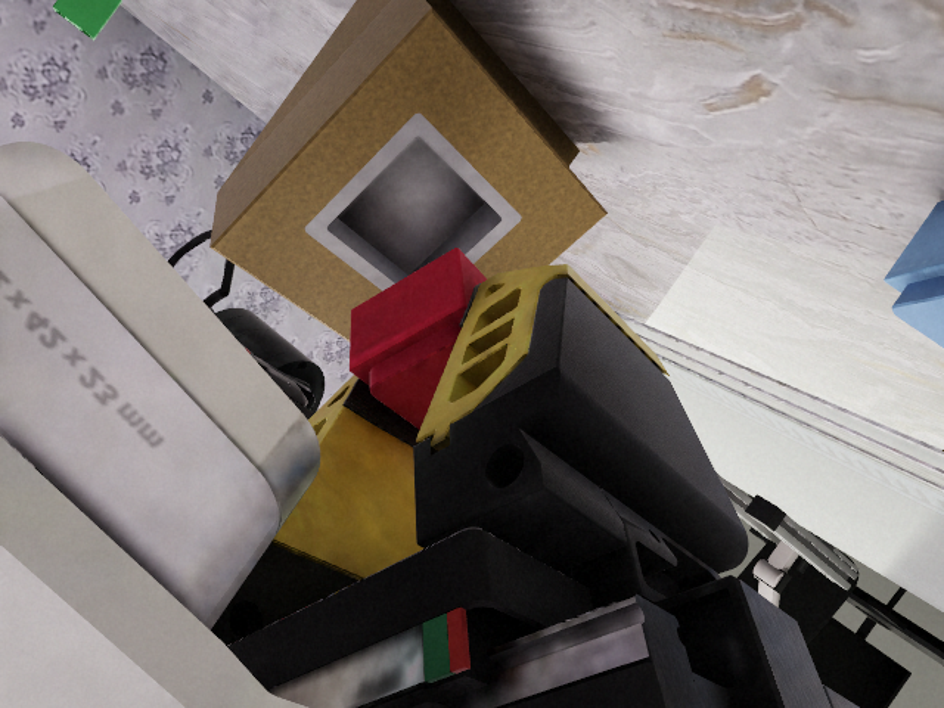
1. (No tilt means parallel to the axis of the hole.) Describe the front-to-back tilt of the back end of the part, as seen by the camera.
Leaning away from the camera

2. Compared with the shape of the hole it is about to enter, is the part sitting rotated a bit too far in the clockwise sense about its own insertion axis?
Yes

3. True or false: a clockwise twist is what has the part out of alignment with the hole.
True

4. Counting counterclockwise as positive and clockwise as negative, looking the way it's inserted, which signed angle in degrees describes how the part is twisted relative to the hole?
-5.9°

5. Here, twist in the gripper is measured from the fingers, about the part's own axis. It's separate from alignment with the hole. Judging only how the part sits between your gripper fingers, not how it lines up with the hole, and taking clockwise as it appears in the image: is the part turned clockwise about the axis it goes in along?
Yes

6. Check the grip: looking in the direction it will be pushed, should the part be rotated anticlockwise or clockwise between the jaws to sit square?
It should be rotated anticlockwise between the jaws.

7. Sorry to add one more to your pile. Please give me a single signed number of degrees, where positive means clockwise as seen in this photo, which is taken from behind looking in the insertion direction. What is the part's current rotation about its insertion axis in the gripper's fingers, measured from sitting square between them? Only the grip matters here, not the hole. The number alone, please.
6.1

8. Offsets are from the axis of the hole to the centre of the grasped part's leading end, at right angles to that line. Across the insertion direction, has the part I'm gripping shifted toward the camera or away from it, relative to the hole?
It has shifted away from the camera.

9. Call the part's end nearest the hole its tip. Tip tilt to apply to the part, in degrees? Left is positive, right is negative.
+10.1°
